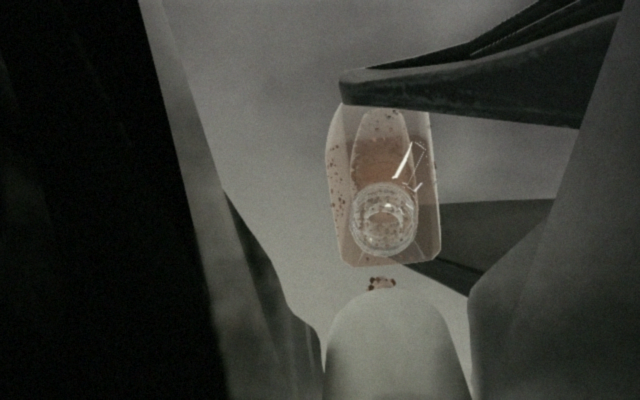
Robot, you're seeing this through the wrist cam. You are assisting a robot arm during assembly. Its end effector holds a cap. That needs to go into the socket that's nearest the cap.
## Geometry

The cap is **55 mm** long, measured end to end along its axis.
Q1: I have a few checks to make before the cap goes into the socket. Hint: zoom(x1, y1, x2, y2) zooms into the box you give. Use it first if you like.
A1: zoom(220, 90, 530, 400)
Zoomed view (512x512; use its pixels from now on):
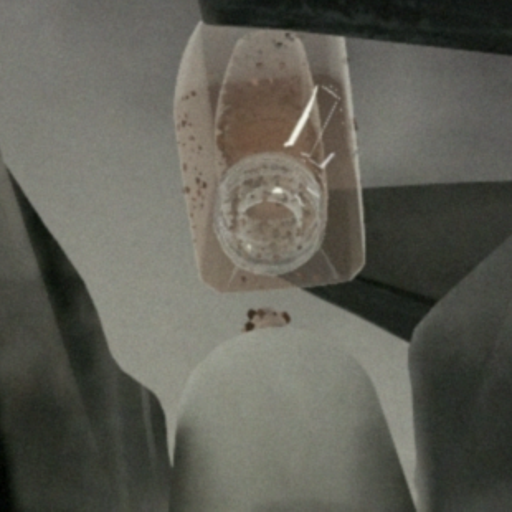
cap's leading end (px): (266, 325)
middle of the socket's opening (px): (268, 230)
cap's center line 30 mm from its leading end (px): (281, 456)
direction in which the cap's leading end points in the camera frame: [0.04, -0.19, 0.98]
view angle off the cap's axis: 17.3°
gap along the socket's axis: 18 mm
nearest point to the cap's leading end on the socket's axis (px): (261, 308)
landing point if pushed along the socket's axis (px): (272, 246)
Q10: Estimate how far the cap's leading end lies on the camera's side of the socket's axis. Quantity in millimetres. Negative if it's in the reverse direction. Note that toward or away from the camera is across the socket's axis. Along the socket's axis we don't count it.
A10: -2
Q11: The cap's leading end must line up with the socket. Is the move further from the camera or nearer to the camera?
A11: nearer
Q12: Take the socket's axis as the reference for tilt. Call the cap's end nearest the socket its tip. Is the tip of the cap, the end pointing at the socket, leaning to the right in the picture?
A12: No
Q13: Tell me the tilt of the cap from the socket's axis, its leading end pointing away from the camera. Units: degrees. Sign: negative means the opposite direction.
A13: +10.8
